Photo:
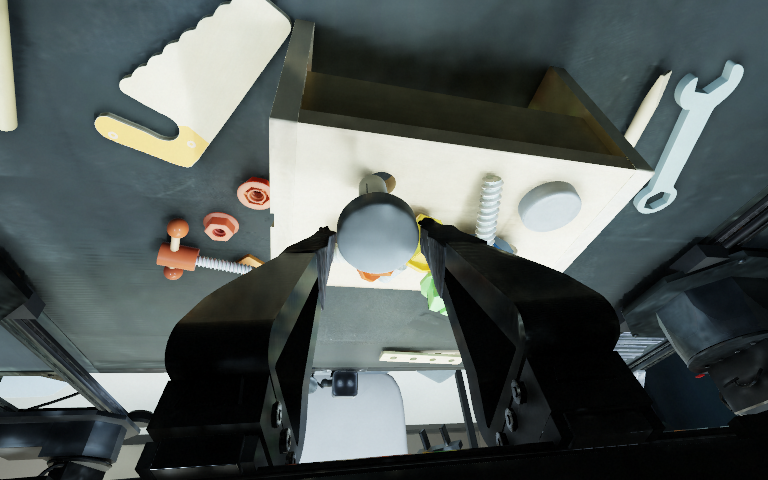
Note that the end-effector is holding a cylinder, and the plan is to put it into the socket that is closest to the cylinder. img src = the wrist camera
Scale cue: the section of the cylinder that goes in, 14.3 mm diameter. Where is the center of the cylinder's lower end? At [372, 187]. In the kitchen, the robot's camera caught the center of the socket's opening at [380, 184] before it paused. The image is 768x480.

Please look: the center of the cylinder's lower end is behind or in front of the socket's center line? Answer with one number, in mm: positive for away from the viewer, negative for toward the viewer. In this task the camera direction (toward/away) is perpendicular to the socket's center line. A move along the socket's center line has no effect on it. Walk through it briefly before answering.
Leading end at [372, 187], socket at [380, 184]
Gap along the axis ≈ 4.1 mm
Pushed straight in, it lands at [371, 182]
Its miss has a component of 2.8 px toward the viewer
Scale that way ≈ 1.48 px/mm
Offset = 2.8 / 1.48 = 1.9 mm
Final answer: -1.9
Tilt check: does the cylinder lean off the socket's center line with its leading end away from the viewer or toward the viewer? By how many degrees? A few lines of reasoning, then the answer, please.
Leading end at [372, 187]
50 mm back along its center line: [377, 234]
If it were straight, that would be at [379, 264]
The difference has a component of 25.1 px toward the viewer
At about 1.54 px/mm, that's 25.1 / 1.54 = 16.3 mm
Its back end leans asin(16.3 / 50) = 19° that way, so its leading end points away from the viewer
Final answer: Away, 19°
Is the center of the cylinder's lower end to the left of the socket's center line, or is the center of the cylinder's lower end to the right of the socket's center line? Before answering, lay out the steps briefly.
Leading end at [372, 187], socket at [380, 184]
Gap along the axis ≈ 4.1 mm
Pushed straight in, it lands at [371, 182]
Its miss has a component of 8.7 px to the left
Scale that way ≈ 1.91 px/mm
Offset = 8.7 / 1.91 = 4.6 mm
Final answer: Left
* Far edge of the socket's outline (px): [381, 195]
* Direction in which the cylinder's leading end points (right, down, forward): [-0.07, -0.50, 0.87]
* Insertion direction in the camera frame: [-0.08, -0.75, 0.66]
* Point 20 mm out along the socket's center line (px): [383, 210]
